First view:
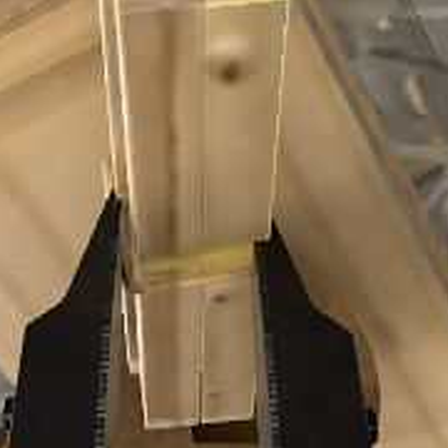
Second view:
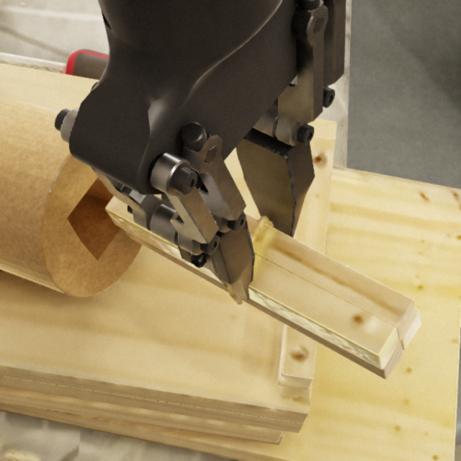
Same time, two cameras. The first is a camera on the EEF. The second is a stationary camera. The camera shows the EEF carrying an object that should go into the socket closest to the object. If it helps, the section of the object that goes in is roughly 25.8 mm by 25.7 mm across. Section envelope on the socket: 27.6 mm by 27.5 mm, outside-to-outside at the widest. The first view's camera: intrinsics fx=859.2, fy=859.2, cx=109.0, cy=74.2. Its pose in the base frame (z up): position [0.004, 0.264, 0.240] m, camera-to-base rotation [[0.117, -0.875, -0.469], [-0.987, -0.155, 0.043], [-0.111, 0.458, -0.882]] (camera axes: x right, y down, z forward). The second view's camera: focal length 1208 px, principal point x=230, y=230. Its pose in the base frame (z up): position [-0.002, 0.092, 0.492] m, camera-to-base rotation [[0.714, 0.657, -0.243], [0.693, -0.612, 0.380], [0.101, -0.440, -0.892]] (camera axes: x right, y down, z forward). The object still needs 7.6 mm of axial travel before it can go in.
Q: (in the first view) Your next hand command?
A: Tilt the object's rear end 7° to the left and 10° toward the viewer, pivoting on its leading end. Turn it 8° clockwise, as seen from its rear end. Move the object 10.8 mm to the right and 1.7 mm toward the viewer. Then push it straight in.
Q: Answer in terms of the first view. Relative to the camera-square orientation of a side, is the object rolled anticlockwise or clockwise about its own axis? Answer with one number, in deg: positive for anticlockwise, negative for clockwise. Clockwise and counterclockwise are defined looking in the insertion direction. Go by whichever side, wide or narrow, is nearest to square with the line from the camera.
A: 8
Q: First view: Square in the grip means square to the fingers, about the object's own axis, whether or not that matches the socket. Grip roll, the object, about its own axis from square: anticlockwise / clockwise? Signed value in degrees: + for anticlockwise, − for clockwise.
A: 8
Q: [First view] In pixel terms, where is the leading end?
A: x=186, y=371
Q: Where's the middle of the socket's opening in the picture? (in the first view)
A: x=236, y=381
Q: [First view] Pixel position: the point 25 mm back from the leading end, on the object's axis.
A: x=186, y=308
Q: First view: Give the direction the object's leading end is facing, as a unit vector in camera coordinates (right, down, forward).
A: [0.06, 0.75, 0.66]
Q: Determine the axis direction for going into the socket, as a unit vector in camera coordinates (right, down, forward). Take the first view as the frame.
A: [0.16, 0.60, 0.78]
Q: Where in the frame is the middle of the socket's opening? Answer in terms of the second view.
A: x=102, y=213
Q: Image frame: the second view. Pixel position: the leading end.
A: x=133, y=196
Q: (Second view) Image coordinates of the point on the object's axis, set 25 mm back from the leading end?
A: x=188, y=225
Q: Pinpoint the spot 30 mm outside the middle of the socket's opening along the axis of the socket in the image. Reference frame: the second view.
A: x=166, y=234
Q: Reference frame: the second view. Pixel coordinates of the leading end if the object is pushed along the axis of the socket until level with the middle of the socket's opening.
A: x=118, y=191
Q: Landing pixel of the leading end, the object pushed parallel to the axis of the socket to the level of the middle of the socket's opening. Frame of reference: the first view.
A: x=189, y=382
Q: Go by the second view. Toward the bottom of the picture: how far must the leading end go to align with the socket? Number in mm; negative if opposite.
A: 9.6
